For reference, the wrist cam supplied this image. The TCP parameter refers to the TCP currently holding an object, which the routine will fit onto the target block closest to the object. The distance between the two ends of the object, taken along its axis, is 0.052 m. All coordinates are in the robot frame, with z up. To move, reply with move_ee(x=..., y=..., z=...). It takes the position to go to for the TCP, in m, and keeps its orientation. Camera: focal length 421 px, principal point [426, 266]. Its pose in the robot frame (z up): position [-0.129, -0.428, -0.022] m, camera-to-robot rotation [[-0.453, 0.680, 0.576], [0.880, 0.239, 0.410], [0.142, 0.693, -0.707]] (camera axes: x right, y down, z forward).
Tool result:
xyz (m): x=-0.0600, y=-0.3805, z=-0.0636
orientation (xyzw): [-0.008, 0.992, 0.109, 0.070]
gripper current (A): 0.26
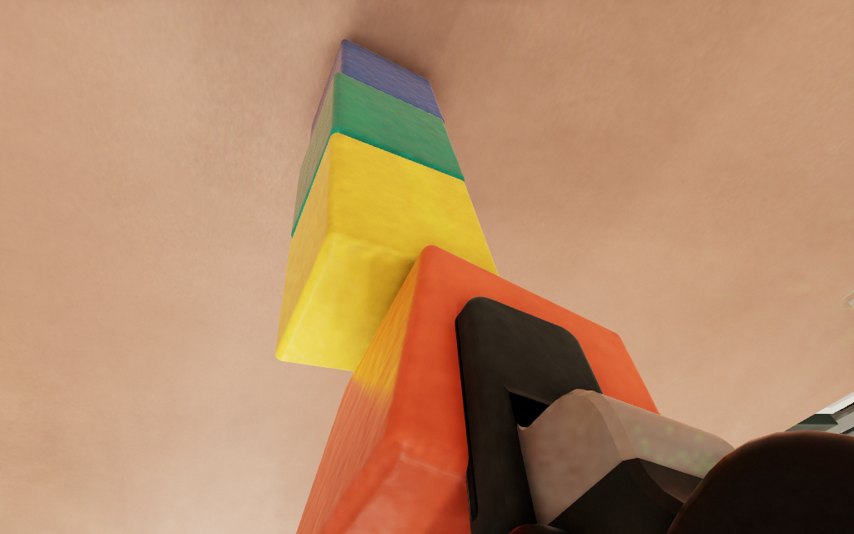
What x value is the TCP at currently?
-0.0600 m

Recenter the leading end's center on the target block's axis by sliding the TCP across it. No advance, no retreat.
move_ee(x=-0.0479, y=-0.3982, z=-0.0636)
